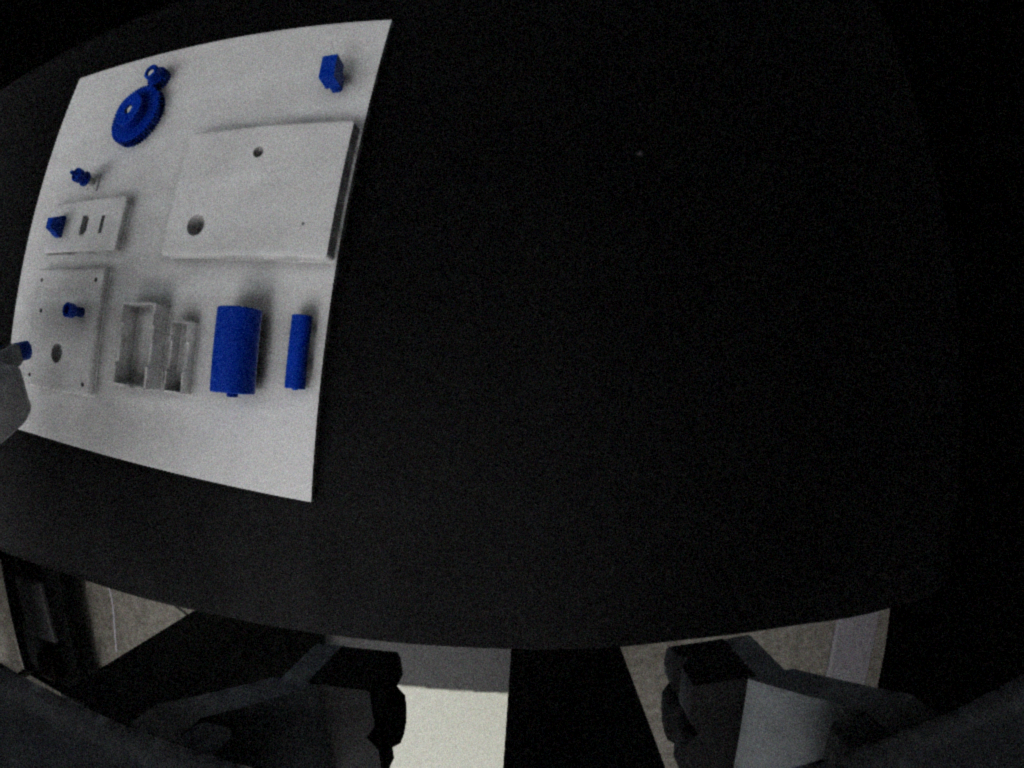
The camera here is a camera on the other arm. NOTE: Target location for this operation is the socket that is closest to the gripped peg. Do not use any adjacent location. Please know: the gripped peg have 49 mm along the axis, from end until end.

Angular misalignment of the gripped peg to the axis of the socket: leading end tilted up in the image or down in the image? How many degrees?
Up, 14 degrees
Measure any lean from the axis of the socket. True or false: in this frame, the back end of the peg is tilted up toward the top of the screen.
False
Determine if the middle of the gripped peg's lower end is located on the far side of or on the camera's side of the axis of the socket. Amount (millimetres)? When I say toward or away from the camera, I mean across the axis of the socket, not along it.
0 mm
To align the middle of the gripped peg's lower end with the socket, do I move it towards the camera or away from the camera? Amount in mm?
0 mm
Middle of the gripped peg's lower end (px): (27, 349)
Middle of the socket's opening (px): (56, 352)
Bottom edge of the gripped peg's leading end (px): (28, 359)
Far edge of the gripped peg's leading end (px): (23, 349)
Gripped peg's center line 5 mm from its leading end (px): (23, 350)
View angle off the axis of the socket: 53 degrees
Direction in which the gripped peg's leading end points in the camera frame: [0.04, -0.21, 0.98]
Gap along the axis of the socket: 36 mm
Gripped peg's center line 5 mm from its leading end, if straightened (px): (23, 349)
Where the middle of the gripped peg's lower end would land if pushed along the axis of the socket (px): (56, 353)
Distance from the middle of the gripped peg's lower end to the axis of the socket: 0 mm
